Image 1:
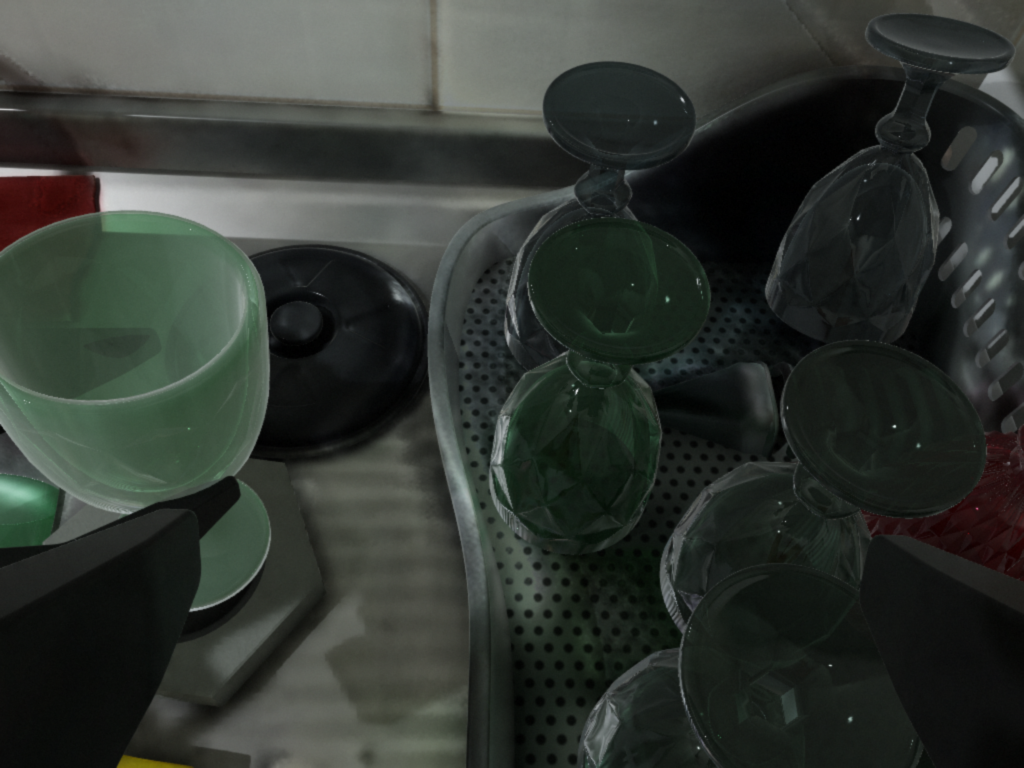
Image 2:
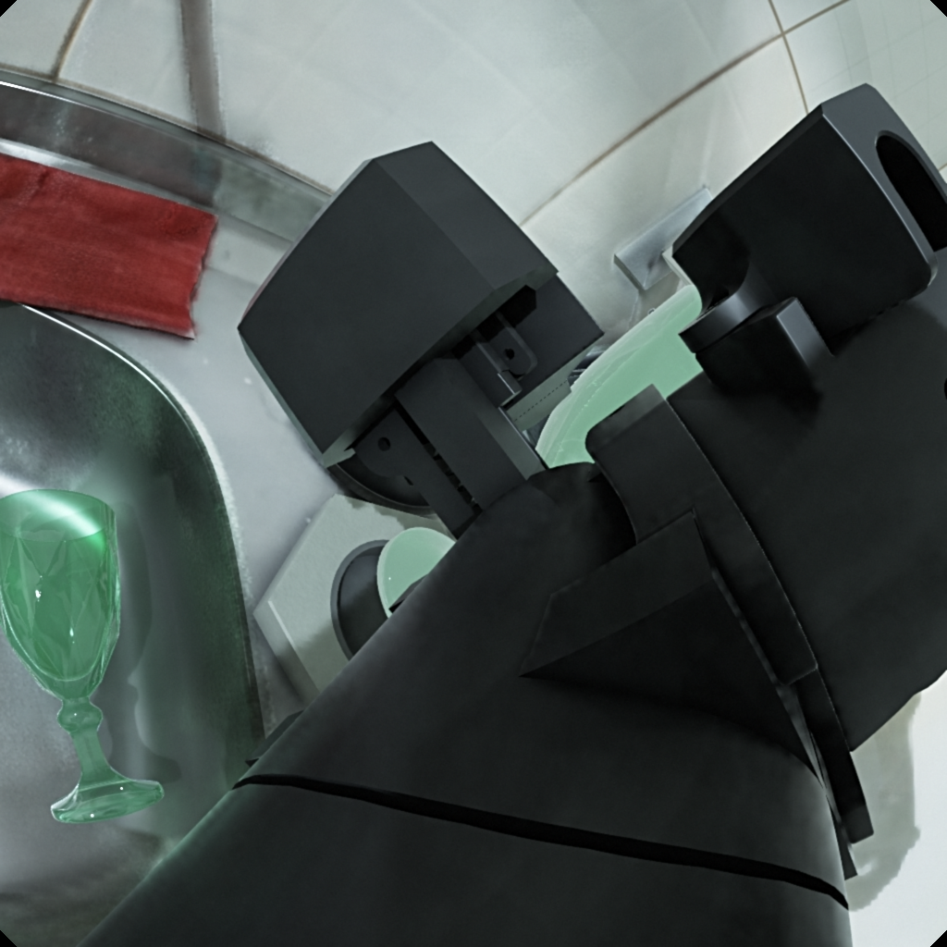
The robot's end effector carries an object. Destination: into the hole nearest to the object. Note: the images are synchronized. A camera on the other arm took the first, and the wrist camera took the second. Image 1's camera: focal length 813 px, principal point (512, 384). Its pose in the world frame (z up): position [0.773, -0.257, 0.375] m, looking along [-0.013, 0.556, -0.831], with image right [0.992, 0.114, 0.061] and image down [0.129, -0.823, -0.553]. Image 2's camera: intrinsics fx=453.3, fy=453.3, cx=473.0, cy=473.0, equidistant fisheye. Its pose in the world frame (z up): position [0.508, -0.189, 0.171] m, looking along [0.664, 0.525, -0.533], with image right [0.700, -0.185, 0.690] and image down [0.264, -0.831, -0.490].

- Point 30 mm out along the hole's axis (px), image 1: (161, 533)
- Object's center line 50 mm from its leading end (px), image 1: (174, 481)
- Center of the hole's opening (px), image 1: (181, 560)
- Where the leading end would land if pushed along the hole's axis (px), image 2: (417, 608)
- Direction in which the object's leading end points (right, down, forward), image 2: [-0.73, 0.54, 0.43]
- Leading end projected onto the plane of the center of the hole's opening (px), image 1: (201, 552)

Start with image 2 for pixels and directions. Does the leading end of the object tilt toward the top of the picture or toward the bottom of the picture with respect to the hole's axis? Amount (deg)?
Down, 3 degrees

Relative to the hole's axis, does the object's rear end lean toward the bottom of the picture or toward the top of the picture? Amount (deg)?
Up, 3 degrees
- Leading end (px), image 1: (193, 540)

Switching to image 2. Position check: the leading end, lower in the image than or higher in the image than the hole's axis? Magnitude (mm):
Higher, 1 mm

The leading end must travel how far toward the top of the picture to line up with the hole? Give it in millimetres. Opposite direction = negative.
-1

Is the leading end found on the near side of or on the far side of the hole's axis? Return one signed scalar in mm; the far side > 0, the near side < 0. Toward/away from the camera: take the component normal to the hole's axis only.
9

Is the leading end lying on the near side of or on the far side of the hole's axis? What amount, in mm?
Far side, 9 mm
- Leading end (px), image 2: (437, 598)
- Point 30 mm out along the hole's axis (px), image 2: (450, 595)

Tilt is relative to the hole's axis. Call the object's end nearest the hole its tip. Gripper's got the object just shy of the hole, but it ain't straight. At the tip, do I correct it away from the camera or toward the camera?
Away

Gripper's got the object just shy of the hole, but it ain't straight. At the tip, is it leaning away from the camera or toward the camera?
Toward
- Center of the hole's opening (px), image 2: (405, 617)
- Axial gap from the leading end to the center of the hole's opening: 14 mm
